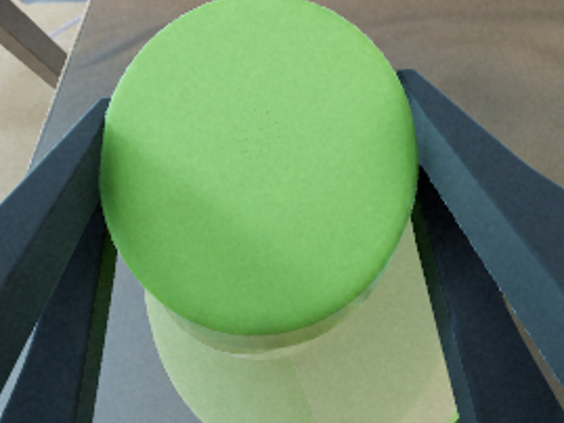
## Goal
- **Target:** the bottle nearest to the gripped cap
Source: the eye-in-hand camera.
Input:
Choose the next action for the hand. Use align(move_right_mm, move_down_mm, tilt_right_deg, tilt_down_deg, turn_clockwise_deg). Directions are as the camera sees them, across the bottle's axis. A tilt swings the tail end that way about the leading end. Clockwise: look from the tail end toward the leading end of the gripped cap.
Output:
align(-4.5, 3.5, -12, 0, 0)
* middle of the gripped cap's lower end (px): (263, 175)
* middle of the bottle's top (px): (248, 207)
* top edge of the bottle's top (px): (250, 92)
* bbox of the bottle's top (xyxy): [141, 92, 362, 355]
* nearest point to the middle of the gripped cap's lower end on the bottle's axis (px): (238, 199)
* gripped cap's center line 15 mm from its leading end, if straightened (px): (239, 148)
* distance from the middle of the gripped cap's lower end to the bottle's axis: 5.7 mm
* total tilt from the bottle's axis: 12°
